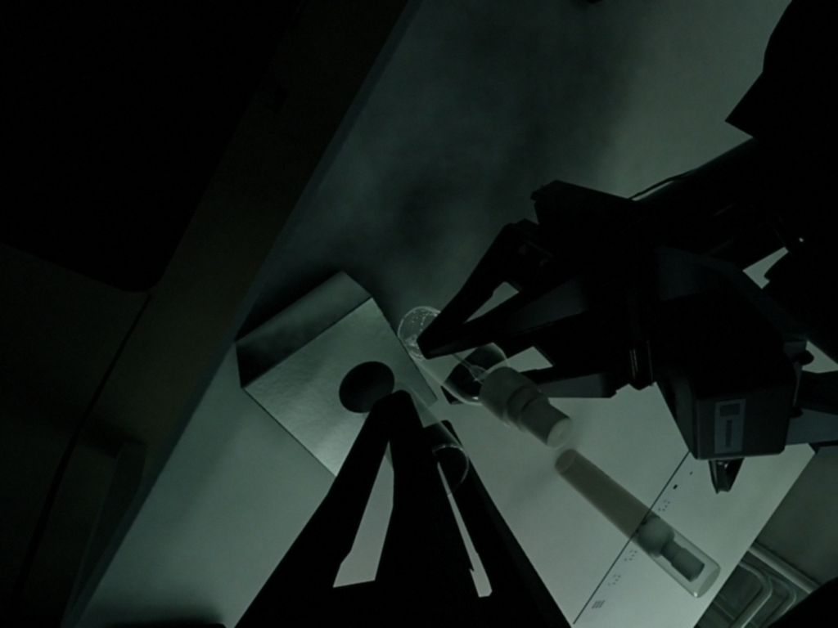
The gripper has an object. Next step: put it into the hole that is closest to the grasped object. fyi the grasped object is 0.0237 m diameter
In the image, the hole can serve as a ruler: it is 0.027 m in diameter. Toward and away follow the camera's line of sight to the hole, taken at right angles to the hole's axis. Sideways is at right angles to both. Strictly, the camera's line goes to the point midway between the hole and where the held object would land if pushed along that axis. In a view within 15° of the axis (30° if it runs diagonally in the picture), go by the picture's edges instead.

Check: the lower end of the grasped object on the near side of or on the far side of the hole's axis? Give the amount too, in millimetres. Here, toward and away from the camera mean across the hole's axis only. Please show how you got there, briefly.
Leading end at (390, 408), hole at (367, 387)
Gap along the axis ≈ 24.2 mm
Pushed straight in, it lands at (369, 379)
Its miss has a component of 5.4 px to the near side
Scale that way ≈ 1.74 px/mm
Offset = 5.4 / 1.74 = 3.1 mm
Final answer: 3.1 mm to the near side
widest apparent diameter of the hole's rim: 60 px
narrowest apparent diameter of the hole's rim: 47 px
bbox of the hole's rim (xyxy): [339, 361, 394, 413]
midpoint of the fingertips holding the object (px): (414, 415)
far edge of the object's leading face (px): (402, 426)
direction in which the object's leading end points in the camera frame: [-0.45, -0.32, 0.84]
